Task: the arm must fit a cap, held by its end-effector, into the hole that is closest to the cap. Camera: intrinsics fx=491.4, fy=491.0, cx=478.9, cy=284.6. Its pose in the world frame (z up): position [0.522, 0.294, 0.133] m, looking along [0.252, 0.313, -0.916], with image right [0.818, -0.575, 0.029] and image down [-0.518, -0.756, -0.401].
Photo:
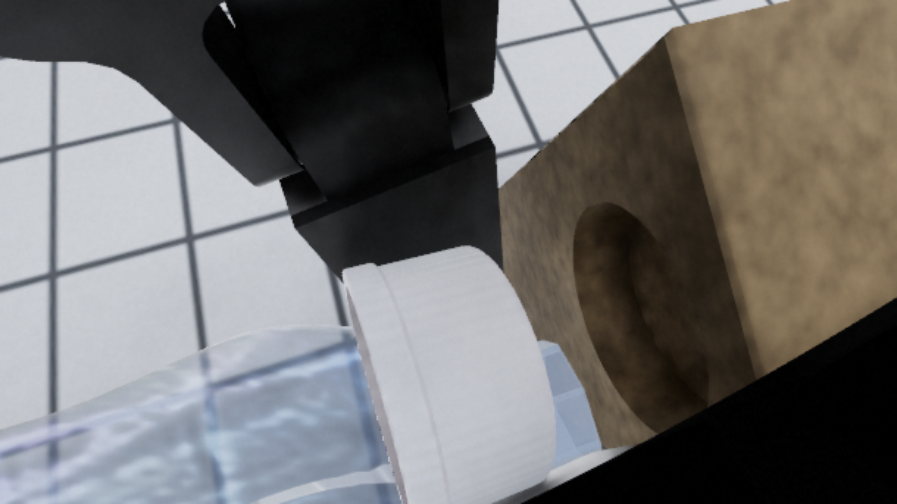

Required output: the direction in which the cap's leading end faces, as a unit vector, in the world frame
[0.96, -0.25, -0.14]
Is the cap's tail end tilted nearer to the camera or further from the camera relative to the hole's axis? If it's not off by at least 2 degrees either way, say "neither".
Nearer
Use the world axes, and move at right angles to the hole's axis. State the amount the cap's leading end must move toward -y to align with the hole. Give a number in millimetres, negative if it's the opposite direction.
0.7
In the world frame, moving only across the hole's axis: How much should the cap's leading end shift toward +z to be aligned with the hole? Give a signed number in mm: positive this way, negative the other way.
1.8
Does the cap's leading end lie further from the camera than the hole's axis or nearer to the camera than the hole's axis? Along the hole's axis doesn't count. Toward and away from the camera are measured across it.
Further
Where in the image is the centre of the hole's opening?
[626, 320]
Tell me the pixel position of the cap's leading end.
[501, 359]
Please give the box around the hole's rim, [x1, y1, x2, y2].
[572, 202, 708, 439]
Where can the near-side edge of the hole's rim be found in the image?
[689, 299]
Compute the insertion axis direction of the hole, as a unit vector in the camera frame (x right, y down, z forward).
[0.94, -0.29, 0.16]
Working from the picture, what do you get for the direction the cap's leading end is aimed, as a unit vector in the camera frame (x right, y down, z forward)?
[0.92, -0.25, 0.29]
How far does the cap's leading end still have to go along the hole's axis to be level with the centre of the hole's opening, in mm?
17.2 mm
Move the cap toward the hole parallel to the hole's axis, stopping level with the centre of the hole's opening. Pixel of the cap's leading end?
[620, 320]
